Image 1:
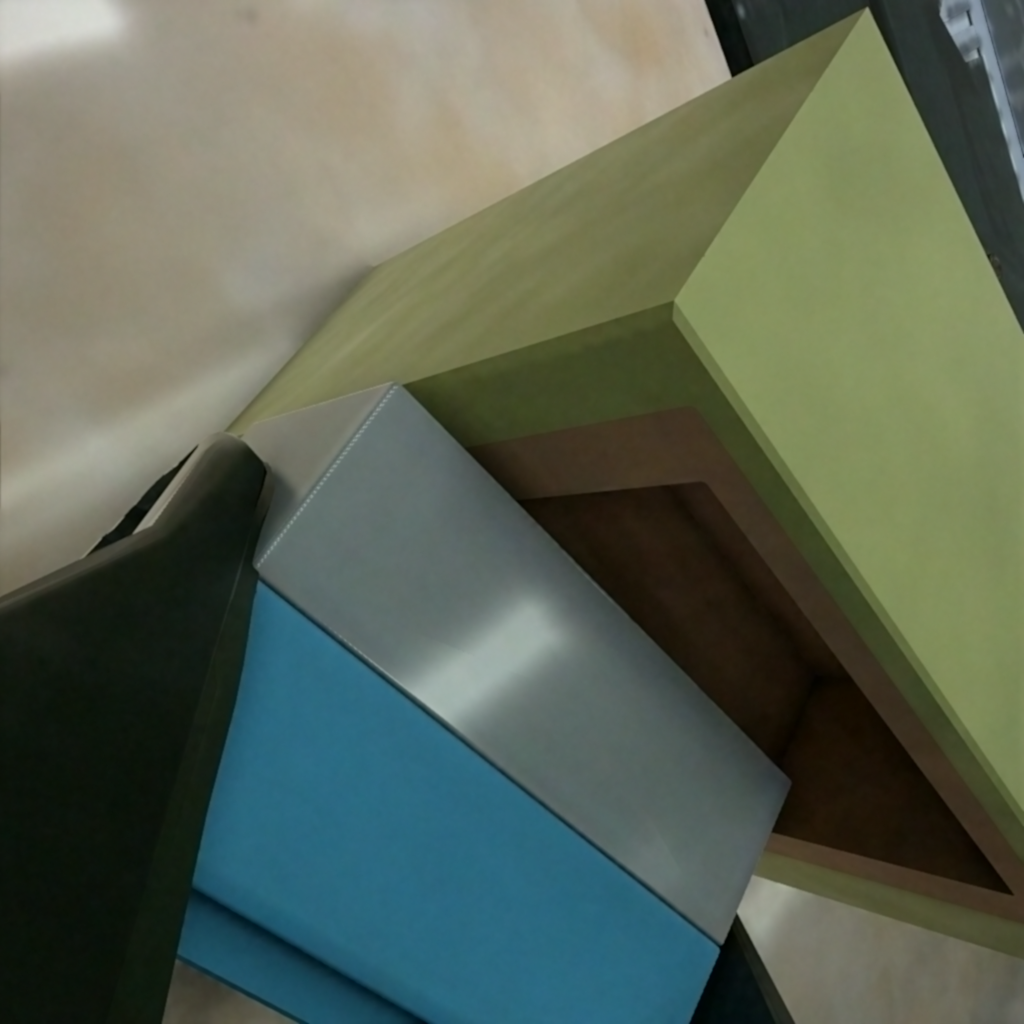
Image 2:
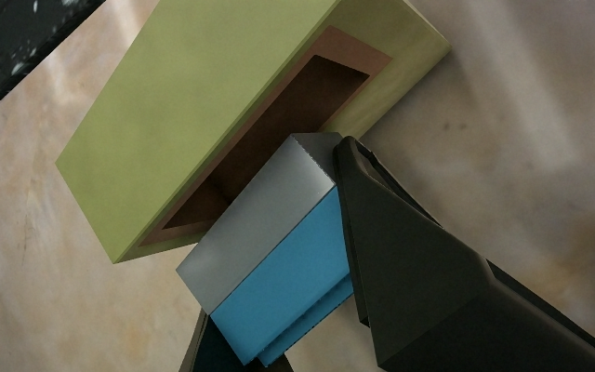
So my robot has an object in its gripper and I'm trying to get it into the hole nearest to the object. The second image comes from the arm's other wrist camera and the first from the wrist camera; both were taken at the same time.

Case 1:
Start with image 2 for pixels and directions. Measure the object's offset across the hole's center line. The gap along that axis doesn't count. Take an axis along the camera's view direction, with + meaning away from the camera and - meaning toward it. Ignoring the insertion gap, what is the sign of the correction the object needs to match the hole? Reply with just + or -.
-

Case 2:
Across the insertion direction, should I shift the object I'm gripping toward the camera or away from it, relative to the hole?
I should shift it toward the camera.

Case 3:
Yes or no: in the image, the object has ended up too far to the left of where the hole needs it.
Yes

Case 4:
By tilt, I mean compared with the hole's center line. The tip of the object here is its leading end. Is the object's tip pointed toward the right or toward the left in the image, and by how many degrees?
Toward the left, 3.4°
